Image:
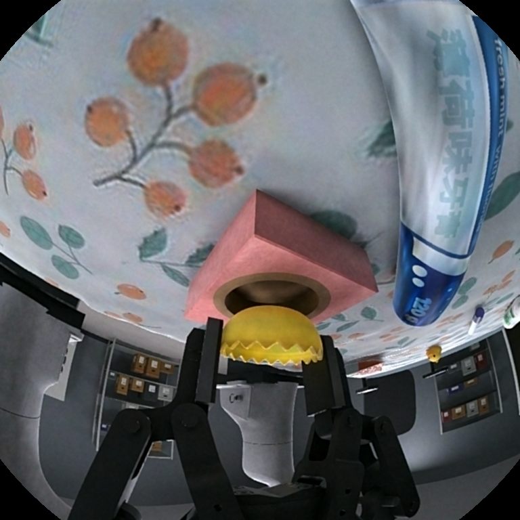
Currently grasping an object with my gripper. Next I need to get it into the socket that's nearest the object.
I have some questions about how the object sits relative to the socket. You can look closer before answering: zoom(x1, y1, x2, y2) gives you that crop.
zoom(200, 250, 370, 420)
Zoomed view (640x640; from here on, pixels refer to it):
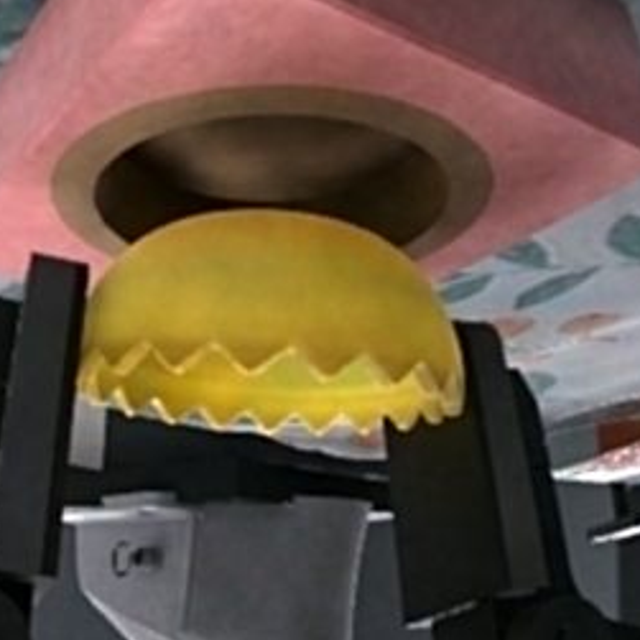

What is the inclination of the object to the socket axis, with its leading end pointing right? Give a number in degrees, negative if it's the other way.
4.1

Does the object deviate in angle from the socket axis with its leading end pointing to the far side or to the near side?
near side

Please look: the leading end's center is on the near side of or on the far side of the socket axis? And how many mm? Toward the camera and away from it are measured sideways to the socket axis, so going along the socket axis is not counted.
0 mm

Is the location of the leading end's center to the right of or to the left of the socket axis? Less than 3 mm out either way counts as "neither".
neither

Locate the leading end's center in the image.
[273, 242]

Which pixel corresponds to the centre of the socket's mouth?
[272, 209]

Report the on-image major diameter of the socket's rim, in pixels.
356 px

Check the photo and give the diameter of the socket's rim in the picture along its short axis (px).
161 px

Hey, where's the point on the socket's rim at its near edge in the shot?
[270, 113]

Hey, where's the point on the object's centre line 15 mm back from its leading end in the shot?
[265, 358]

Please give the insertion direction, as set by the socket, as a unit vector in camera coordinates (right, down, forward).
[0.01, -0.79, 0.61]

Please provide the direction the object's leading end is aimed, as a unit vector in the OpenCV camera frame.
[0.08, -0.83, 0.55]

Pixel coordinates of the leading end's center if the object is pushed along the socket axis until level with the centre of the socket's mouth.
[272, 209]

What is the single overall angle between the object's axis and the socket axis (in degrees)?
5.9°
